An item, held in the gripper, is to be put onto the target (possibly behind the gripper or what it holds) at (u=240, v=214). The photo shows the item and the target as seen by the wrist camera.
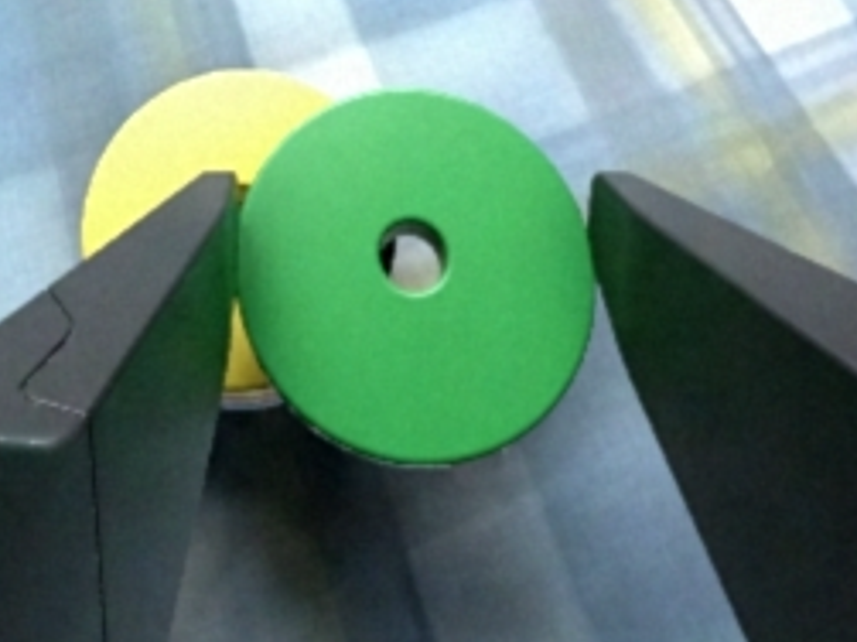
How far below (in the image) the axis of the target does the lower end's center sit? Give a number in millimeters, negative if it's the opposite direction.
8
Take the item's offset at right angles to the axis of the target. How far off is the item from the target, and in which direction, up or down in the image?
8 mm down
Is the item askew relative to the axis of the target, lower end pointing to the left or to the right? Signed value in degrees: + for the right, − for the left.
1
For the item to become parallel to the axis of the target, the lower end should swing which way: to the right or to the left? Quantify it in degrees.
1° left
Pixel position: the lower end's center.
(407, 269)
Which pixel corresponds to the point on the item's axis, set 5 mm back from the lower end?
(411, 260)
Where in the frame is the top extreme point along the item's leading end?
(396, 108)
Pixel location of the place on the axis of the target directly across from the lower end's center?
(238, 203)
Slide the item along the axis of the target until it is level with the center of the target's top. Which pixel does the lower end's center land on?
(402, 278)
